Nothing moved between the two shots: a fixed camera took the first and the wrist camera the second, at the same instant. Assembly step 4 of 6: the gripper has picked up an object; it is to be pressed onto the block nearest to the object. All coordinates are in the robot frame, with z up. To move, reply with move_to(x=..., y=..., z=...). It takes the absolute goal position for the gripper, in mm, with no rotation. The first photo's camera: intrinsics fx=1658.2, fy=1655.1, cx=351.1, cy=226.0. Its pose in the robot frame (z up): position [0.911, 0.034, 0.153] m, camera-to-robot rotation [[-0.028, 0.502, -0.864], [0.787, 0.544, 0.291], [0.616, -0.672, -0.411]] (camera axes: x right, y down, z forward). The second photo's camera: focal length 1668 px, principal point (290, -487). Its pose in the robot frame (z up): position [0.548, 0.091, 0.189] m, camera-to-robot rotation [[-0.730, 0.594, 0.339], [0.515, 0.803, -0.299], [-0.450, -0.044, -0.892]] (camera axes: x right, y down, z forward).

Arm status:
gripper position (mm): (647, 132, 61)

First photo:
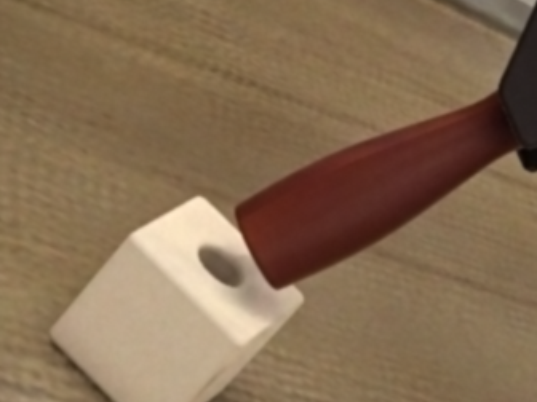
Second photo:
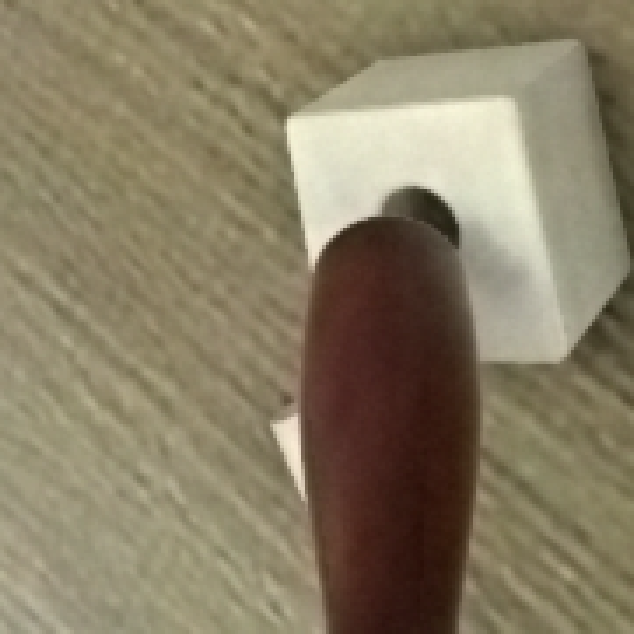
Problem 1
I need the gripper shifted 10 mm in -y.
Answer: move_to(x=647, y=122, z=61)
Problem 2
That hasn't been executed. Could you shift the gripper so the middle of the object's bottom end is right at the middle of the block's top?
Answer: move_to(x=645, y=130, z=54)
